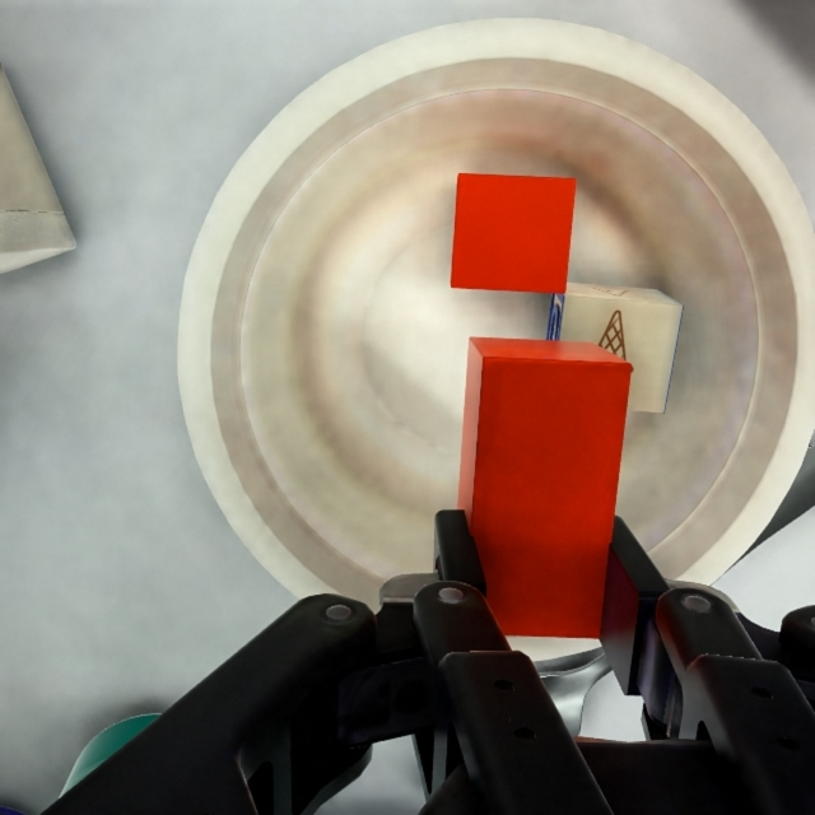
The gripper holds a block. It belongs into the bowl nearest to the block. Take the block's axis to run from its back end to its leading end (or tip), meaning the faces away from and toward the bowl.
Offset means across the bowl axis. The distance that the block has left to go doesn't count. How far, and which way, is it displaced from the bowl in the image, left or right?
3.5 mm right

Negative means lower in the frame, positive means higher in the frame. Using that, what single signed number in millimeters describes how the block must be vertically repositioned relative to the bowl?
+20.2 mm

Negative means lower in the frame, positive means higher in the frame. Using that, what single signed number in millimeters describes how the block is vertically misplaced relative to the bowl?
-20.2 mm

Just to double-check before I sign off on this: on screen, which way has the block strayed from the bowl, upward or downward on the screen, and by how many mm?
Downward, 20.2 mm
